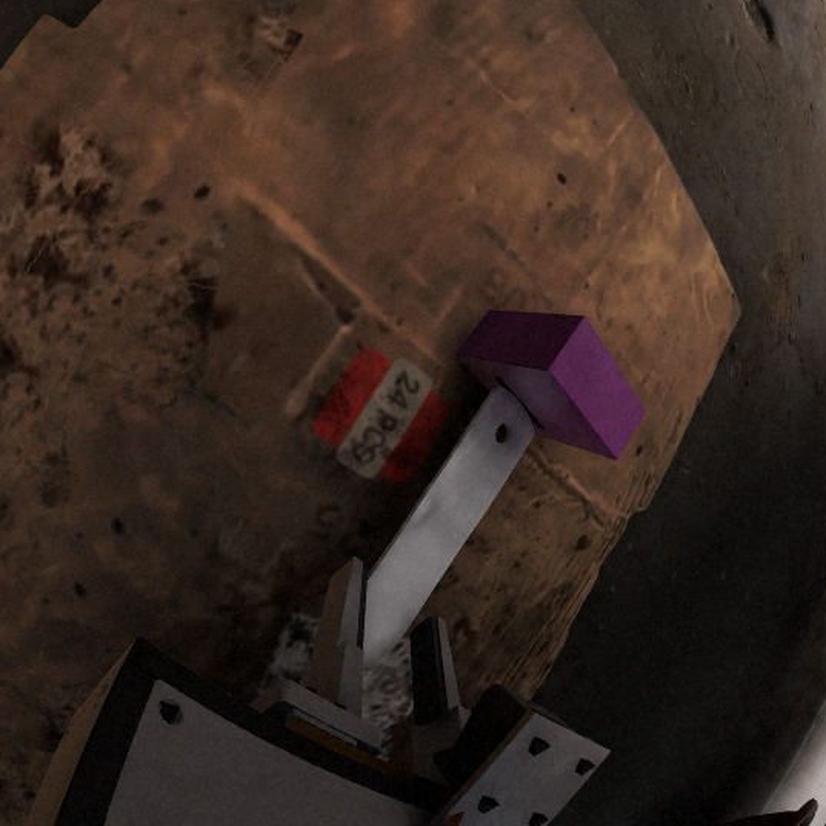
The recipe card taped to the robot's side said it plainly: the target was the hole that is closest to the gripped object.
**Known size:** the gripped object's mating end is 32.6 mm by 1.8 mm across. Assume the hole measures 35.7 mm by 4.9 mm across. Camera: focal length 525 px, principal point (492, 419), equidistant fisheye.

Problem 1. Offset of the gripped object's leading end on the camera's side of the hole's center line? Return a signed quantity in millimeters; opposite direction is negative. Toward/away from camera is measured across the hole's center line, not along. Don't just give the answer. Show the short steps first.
Leading end at (520, 404), hole at (520, 404)
Gap along the axis ≈ 1.0 mm
Pushed straight in, it lands at (522, 403)
Its miss has a component of 1.7 px towards the camera
Scale that way ≈ 0.73 px/mm
Offset = 1.7 / 0.73 = 2.3 mm
Final answer: 2.3

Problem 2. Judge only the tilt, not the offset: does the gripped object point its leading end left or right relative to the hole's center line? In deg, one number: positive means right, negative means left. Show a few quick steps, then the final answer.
Leading end at (520, 404)
50 mm back along its center line: (453, 506)
If it were straight, that would be at (449, 506)
The difference has a component of 2.7 px right
At about 2.61 px/mm, that's 2.7 / 2.61 = 1.0 mm
Its back end leans asin(1.0 / 50) = 1° that way, so its leading end points left
Final answer: -1

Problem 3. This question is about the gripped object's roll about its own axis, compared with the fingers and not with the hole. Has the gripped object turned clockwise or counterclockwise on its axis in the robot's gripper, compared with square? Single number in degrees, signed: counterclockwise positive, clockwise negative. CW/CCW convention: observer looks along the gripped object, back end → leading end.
-19

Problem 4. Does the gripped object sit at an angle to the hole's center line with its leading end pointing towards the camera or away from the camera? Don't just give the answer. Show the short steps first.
If it were straight, the gripped object would be seen about 73° from end-on
It's seen about 67° from end-on
Its back end leans 73 - 67 = 6° towards the camera, so its leading end points away from the camera
Final answer: away

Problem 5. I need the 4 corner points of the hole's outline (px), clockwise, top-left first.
(492, 375), (500, 377), (546, 429), (538, 427)

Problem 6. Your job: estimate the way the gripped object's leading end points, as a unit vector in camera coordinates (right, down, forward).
[0.53, -0.78, 0.33]

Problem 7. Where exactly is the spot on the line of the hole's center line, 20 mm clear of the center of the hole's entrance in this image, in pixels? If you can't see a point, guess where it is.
(493, 443)
